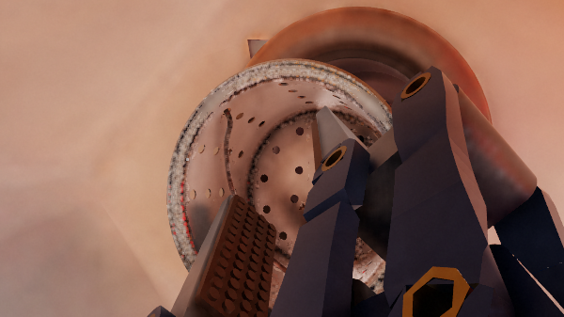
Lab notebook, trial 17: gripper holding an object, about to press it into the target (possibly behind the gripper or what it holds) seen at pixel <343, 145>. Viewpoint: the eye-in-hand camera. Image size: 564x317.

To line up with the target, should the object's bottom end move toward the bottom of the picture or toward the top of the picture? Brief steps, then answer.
Leading end at [320, 189], target at [343, 145]
Gap along the axis ≈ 15.2 mm
Pushed straight in, it lands at [330, 183]
Its miss has a component of 38.8 px toward the bottom of the picture
Scale that way ≈ 2.38 px/mm
Offset = 38.8 / 2.38 = 16.3 mm
Final answer: Up

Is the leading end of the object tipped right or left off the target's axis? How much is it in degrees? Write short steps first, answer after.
Leading end at [320, 189]
30 mm back along its center line: [293, 192]
If it were straight, that would be at [296, 203]
The difference has a component of 2.9 px left
At about 3.01 px/mm, that's 2.9 / 3.01 = 1.0 mm
Its tail end leans asin(1.0 / 30) = 2° that way, so its leading end points right
Final answer: Right, 2 degrees

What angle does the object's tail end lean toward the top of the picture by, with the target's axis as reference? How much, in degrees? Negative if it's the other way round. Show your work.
Leading end at [320, 189]
30 mm back along its center line: [293, 192]
If it were straight, that would be at [296, 203]
The difference has a component of 11.2 px toward the top of the picture
At about 3.14 px/mm, that's 11.2 / 3.14 = 3.6 mm
Its tail end leans asin(3.6 / 30) = 7° that way, so its leading end points toward the bottom of the picture
Final answer: 7
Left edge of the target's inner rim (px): [243, 143]
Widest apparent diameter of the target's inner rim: 219 px
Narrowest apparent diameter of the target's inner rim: 212 px
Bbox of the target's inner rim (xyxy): [244, 34, 458, 252]
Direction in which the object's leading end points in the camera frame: [0.35, 0.06, 0.94]
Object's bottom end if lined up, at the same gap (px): [334, 147]
